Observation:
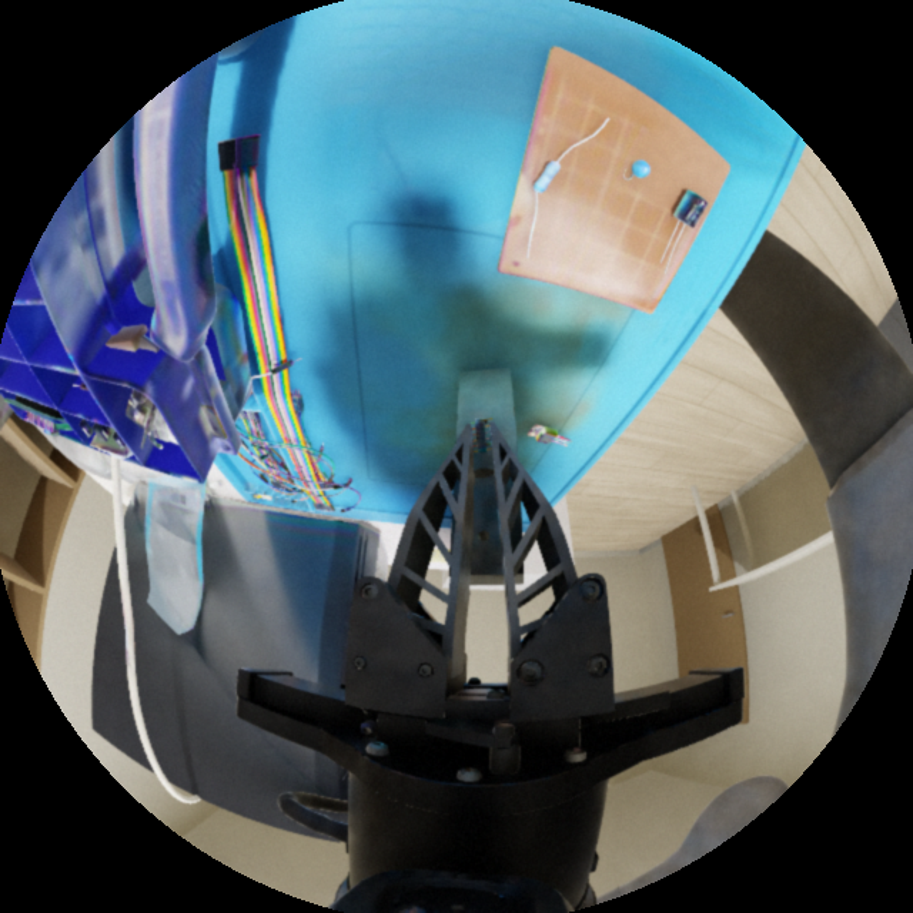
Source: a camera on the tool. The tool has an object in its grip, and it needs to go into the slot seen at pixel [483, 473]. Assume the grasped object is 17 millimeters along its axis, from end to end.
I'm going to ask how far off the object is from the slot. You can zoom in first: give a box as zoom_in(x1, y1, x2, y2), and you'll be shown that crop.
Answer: zoom_in(400, 390, 550, 540)
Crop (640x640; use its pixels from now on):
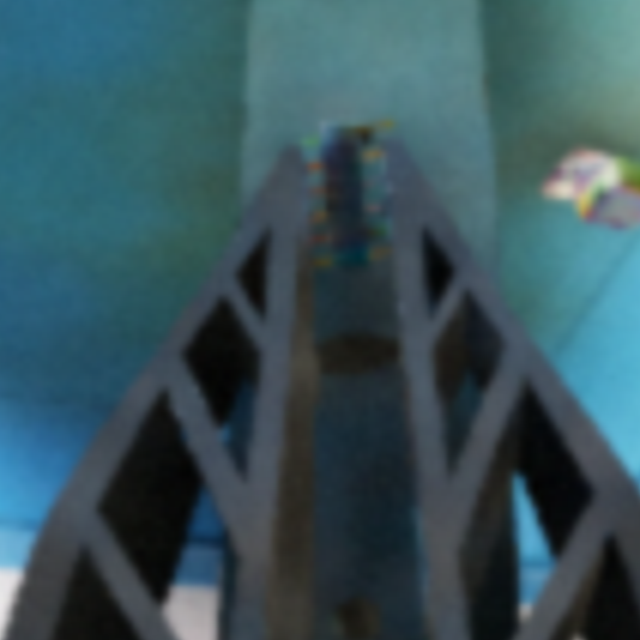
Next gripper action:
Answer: Swing the object's back end 5° to the left and 7° nearer to the camera, pivoting on its leading end. Shift the object 2 mm to the left and 9 mm nearer to the camera. Then guide it straight in.
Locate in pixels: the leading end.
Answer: (357, 263)
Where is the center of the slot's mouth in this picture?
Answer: (357, 354)
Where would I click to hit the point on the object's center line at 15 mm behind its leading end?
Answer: (349, 145)
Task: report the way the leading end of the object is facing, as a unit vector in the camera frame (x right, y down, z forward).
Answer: [0.11, 0.65, 0.75]
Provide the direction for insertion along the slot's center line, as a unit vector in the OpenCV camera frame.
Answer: [0.18, 0.54, 0.82]
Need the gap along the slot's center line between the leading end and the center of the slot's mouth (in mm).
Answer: 1 mm
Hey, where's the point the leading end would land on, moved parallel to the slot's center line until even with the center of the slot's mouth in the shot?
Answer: (358, 268)
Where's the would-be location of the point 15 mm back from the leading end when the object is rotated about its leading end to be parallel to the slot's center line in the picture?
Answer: (337, 163)
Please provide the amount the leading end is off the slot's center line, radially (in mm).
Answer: 9 mm
